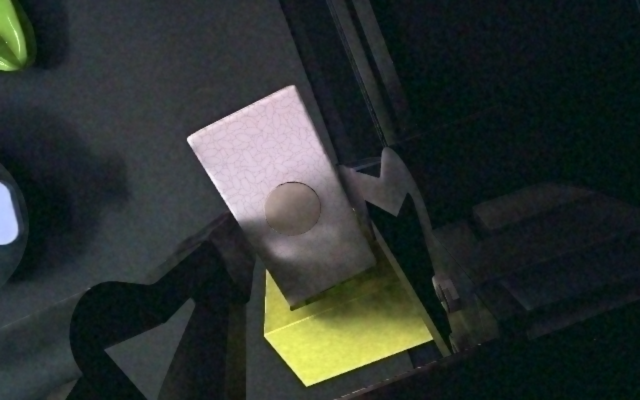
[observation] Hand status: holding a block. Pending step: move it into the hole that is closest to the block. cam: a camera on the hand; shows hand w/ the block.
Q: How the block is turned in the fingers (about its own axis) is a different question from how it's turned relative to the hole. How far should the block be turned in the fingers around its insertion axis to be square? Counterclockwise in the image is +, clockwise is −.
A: -5°

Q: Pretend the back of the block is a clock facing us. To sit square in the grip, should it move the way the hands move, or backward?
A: It should move the way the hands move, 5°.

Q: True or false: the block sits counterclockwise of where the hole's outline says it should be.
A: True.

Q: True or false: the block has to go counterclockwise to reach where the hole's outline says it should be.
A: False.

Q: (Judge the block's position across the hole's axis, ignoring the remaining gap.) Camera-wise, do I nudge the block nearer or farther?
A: farther

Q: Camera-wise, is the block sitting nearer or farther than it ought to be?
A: nearer

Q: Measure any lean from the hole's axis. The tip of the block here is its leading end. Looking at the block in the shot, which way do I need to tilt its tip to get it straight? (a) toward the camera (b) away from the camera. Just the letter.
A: b

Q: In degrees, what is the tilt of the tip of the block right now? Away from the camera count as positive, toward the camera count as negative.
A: -9°

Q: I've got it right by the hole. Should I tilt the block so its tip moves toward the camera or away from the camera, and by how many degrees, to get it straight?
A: Tip away from the camera, 9°
